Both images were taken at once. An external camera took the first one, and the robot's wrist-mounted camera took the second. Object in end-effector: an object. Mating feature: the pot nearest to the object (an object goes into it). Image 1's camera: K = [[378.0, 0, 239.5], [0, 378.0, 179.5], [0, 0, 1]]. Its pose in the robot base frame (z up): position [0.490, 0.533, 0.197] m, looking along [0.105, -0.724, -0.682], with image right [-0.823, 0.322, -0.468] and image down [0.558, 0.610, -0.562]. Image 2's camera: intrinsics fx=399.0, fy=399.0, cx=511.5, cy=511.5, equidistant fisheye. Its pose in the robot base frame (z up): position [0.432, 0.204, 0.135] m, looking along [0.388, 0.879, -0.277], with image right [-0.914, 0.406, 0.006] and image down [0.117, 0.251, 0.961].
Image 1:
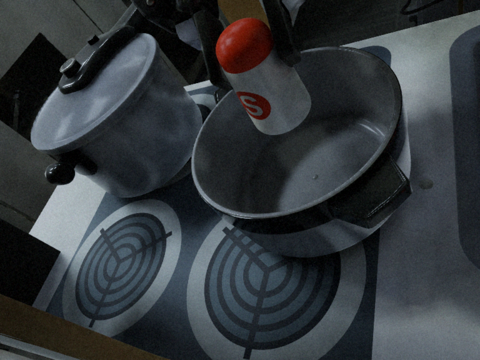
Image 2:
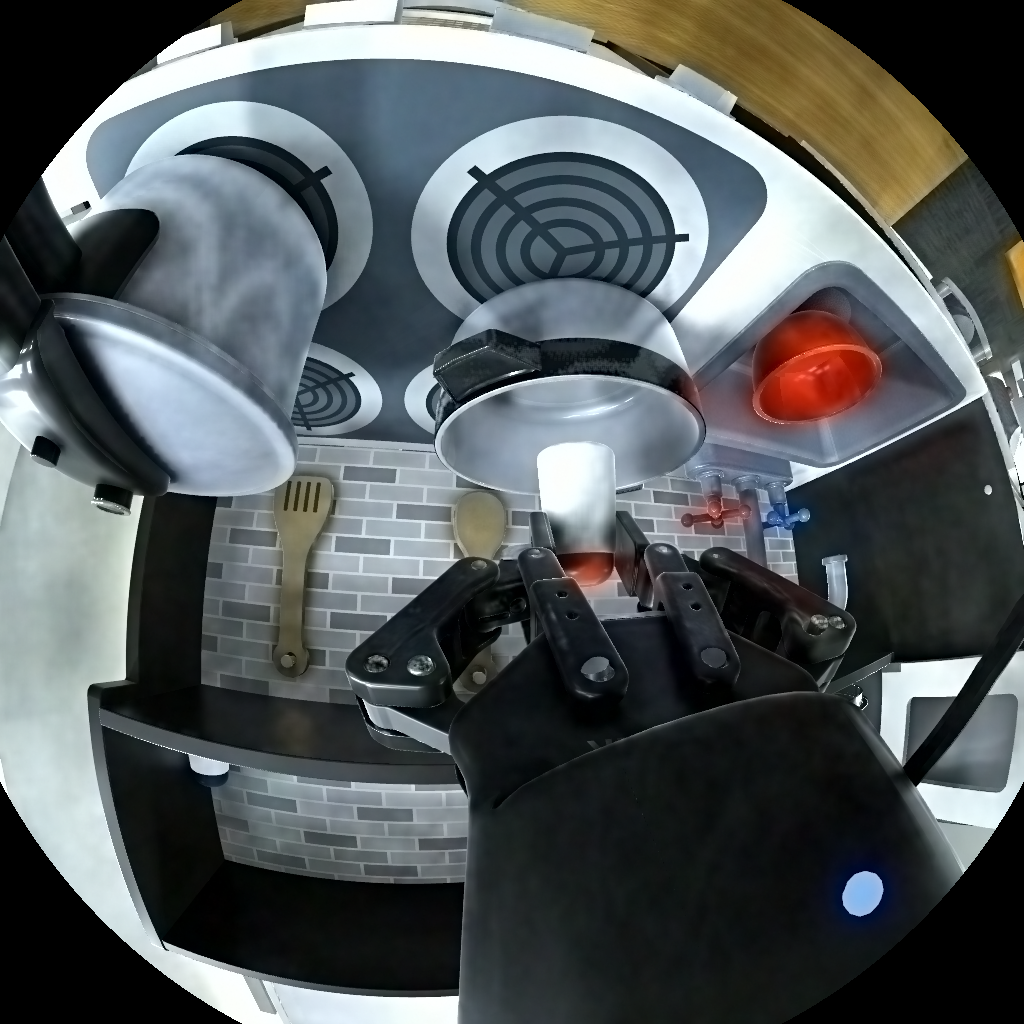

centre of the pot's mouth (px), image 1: x=283, y=122
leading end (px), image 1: x=282, y=112
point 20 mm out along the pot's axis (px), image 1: x=268, y=96
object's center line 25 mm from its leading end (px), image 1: x=264, y=81
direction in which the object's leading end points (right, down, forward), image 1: [0.46, 0.51, 0.73]
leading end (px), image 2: x=575, y=453
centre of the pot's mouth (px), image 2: x=571, y=454
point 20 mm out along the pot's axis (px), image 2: x=573, y=495
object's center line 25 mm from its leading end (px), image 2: x=578, y=508
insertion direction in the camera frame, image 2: [-0.01, -0.96, 0.28]
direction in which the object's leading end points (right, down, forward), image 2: [-0.02, -0.98, 0.21]
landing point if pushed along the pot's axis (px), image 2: x=575, y=449
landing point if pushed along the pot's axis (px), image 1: x=284, y=114
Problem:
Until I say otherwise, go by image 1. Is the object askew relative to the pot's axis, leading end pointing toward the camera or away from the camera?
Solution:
away
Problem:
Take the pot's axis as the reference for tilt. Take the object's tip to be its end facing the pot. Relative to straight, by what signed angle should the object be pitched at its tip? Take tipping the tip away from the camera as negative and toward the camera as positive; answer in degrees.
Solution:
+4.2°
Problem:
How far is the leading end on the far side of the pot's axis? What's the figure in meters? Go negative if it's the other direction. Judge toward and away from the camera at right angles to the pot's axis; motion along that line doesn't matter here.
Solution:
0.005
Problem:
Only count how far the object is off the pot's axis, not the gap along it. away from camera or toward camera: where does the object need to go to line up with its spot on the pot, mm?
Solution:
toward camera, 5 mm
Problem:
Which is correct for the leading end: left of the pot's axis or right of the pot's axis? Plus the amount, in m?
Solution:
right, 0.003 m
